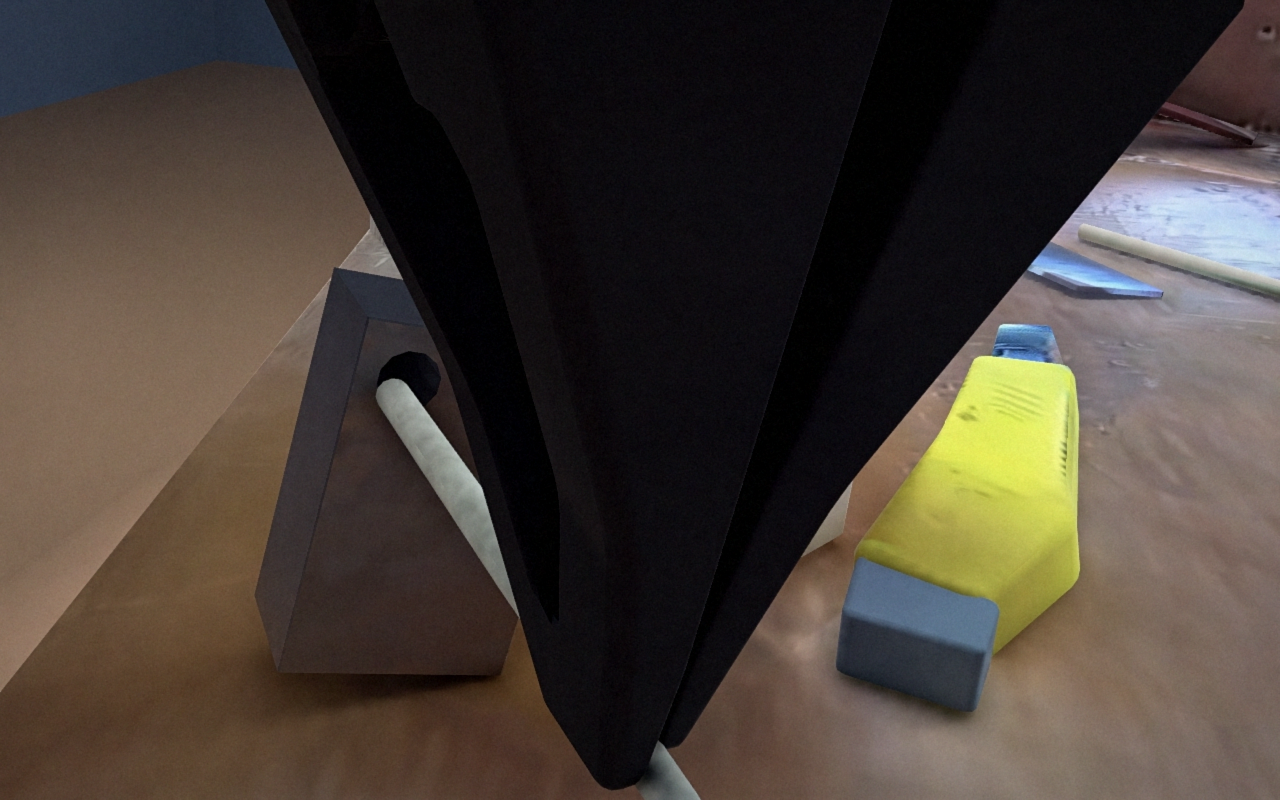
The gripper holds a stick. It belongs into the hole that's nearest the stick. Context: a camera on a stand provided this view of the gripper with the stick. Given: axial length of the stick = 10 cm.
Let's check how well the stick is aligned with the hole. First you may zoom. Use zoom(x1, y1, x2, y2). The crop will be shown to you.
zoom(330, 280, 530, 480)
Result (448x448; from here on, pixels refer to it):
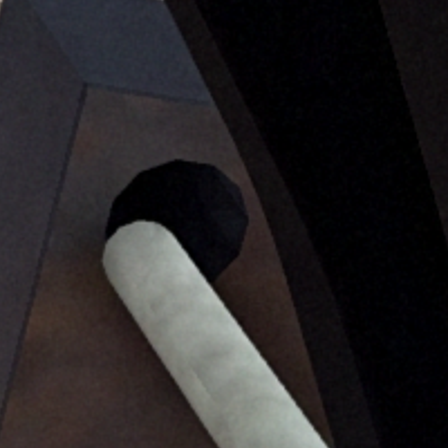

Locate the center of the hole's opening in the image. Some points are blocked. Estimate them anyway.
(177, 227)

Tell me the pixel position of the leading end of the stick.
(139, 255)

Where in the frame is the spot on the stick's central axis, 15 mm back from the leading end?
(209, 355)

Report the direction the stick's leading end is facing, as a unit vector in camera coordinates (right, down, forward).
[-0.43, -0.39, 0.81]

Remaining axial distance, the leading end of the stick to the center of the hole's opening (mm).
1.3 mm

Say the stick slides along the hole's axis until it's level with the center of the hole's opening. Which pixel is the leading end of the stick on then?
(134, 247)

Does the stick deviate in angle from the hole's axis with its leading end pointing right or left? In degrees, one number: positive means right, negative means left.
-1

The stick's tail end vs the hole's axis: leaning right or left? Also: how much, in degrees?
1° right

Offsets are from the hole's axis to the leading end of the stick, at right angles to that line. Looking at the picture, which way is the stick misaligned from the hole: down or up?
Down
